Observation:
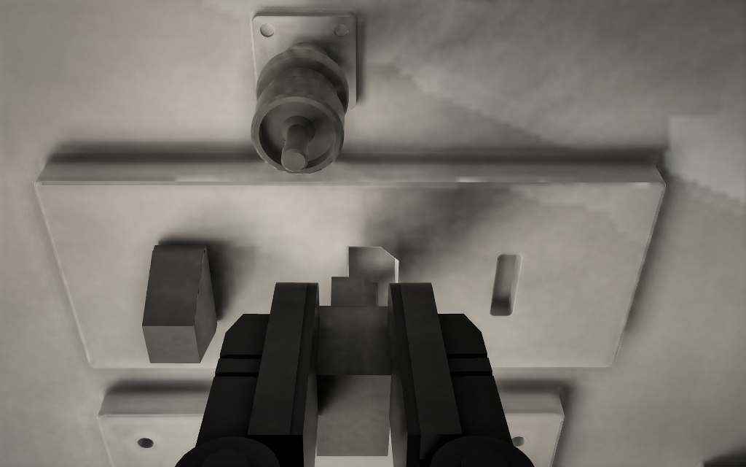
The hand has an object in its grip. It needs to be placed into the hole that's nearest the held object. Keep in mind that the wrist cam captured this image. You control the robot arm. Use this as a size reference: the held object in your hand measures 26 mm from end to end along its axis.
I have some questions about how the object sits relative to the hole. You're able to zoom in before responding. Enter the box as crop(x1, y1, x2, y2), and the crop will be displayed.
crop(190, 147, 510, 467)
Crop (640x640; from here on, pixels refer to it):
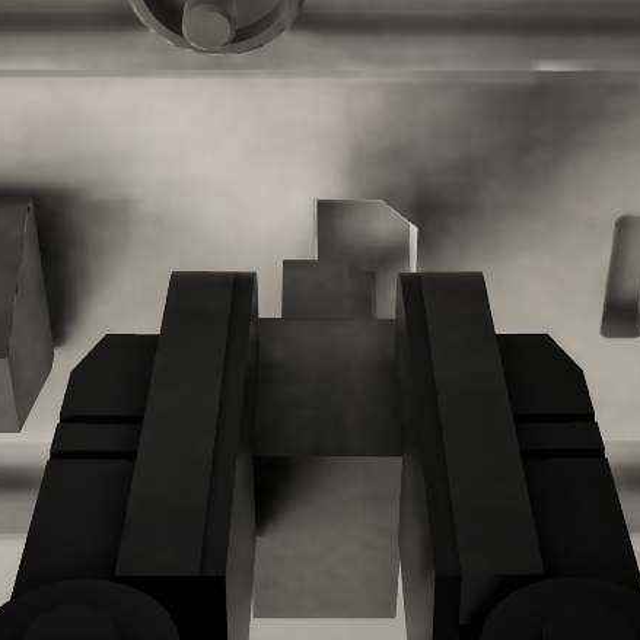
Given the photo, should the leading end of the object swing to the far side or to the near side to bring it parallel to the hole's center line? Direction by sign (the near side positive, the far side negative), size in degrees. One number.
-1
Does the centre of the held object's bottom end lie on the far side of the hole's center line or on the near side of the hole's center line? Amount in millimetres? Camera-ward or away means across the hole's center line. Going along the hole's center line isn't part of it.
Near side, 1.1 mm
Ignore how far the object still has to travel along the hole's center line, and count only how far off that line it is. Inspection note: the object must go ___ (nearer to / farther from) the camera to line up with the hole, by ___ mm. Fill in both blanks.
Farther from, 1.1 mm
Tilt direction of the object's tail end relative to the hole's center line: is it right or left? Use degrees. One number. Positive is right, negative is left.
0
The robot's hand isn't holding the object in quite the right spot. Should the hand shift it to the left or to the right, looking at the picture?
It should shift it to the right.
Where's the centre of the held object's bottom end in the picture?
(325,324)
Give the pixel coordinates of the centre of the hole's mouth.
(365,272)
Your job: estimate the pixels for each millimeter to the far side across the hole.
7.5
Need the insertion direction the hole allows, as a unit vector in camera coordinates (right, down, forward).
[-0.01, -0.61, 0.79]
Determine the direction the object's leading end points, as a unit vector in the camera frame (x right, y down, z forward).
[-0.02, -0.62, 0.79]
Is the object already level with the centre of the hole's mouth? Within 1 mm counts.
No
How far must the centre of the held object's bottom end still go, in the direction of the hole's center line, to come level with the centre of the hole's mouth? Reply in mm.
8.8 mm
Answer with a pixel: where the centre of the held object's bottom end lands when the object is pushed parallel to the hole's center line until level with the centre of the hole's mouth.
(326,264)
